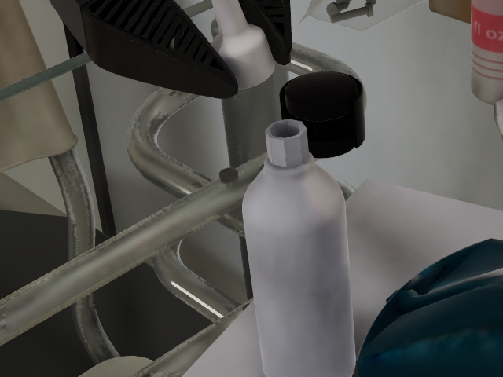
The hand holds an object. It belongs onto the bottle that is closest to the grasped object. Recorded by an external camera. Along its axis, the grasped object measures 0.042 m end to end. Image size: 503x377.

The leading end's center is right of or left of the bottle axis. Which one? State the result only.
left

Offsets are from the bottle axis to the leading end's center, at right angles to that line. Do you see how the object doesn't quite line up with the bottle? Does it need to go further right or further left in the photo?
It needs to go further right.

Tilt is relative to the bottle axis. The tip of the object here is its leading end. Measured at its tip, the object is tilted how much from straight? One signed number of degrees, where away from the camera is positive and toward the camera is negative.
+4°

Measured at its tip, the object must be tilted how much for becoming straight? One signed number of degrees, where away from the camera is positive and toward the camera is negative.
-4°

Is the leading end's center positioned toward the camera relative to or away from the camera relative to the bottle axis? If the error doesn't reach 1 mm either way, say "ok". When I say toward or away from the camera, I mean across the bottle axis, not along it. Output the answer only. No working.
toward

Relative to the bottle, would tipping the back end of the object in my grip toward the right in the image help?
Yes

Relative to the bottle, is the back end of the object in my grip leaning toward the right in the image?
No
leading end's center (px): [248, 74]
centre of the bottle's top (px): [285, 129]
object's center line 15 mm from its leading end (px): [236, 36]
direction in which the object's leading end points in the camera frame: [0.26, 0.77, 0.59]
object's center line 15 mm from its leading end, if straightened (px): [243, 34]
